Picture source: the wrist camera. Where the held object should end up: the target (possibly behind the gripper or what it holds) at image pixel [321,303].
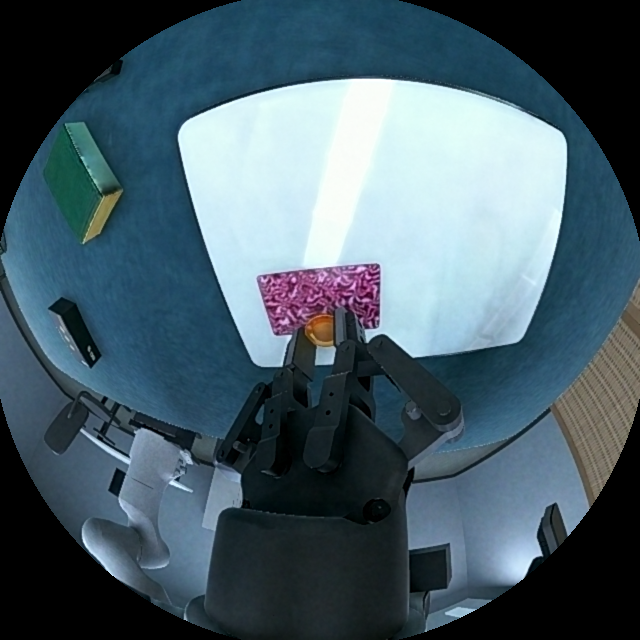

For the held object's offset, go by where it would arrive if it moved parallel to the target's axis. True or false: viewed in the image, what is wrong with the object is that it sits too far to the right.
True
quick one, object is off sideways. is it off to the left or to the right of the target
to the right
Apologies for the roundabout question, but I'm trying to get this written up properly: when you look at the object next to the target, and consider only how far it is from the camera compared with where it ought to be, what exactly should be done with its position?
Move it closer to the camera
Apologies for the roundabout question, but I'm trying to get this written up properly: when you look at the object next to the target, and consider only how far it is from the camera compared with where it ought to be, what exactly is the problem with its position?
It's too far from the camera
